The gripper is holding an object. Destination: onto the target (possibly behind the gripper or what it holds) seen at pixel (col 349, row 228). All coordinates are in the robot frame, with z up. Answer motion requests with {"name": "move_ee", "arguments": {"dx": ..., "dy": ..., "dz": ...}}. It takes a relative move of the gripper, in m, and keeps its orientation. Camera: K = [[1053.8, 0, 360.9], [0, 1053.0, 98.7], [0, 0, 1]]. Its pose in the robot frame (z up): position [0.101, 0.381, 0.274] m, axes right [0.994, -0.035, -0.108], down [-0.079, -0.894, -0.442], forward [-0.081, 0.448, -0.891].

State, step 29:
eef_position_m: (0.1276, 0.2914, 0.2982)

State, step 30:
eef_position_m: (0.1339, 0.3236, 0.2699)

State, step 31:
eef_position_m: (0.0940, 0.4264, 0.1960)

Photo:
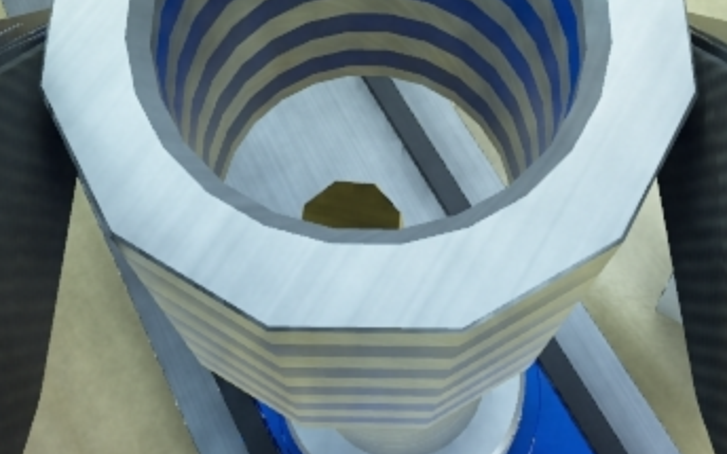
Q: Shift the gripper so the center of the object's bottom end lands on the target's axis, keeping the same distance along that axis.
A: {"name": "move_ee", "arguments": {"dx": -0.0024, "dy": -0.0003, "dz": 0.0000}}
